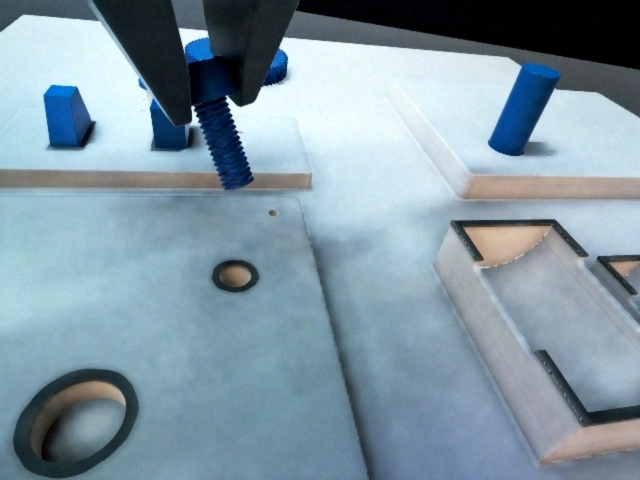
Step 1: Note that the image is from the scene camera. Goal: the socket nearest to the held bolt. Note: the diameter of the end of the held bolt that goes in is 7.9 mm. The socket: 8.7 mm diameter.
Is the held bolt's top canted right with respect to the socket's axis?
no

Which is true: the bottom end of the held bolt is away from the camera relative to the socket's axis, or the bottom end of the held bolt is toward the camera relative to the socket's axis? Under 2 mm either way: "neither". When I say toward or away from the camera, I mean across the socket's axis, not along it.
away

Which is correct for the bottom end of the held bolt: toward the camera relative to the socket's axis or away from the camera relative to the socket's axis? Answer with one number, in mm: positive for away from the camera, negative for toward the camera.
2.7

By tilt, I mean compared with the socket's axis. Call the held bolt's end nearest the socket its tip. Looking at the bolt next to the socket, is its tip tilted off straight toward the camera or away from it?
Its tip is tilted off toward the camera.

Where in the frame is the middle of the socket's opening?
(235, 275)

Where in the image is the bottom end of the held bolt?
(238, 183)

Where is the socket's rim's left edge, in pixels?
(219, 275)

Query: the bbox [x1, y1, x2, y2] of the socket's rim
[219, 264, 250, 287]

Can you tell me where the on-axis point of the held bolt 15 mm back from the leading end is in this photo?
(216, 122)

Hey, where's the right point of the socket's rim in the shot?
(251, 275)

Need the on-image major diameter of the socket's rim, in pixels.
32

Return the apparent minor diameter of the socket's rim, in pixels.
23

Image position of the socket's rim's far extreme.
(235, 264)

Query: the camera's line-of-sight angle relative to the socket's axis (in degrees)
44

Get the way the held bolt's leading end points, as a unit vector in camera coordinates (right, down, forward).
[0.25, 0.87, 0.42]

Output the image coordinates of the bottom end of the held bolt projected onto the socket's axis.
(235, 190)

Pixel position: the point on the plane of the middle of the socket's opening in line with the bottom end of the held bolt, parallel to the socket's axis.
(238, 268)
